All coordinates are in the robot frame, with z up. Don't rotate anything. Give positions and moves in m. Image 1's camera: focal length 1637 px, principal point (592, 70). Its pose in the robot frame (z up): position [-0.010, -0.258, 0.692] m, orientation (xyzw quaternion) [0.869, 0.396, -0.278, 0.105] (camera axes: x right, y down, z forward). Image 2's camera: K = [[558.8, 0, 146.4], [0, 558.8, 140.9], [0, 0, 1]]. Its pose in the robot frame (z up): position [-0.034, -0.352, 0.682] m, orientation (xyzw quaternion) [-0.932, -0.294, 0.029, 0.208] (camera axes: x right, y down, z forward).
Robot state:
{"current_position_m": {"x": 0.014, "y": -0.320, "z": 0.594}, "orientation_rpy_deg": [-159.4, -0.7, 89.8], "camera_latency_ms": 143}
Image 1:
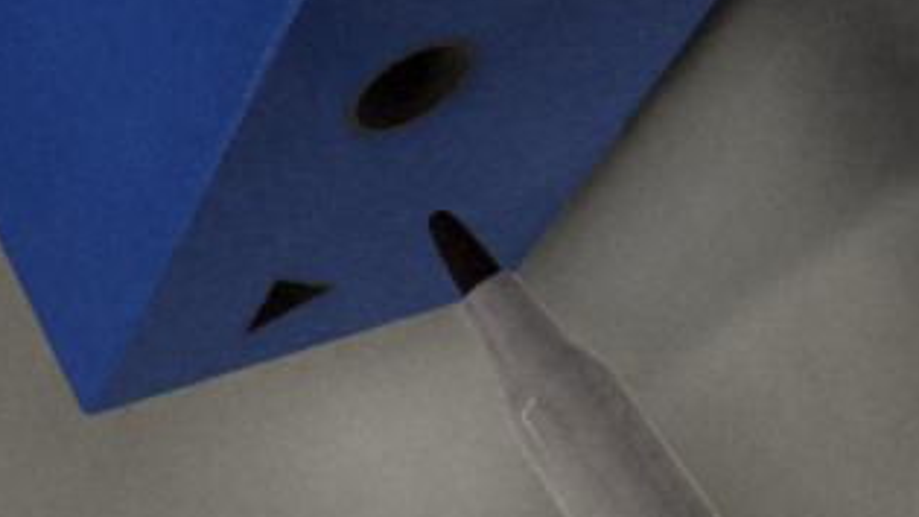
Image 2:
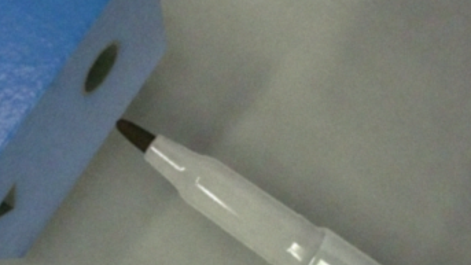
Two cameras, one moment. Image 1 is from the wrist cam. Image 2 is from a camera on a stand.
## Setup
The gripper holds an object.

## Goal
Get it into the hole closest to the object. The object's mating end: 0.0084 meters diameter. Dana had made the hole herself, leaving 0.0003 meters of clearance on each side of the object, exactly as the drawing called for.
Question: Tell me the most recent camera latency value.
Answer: 143 ms
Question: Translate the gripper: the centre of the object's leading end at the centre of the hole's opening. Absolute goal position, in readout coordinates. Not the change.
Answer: {"x": 0.007, "y": -0.314, "z": 0.596}
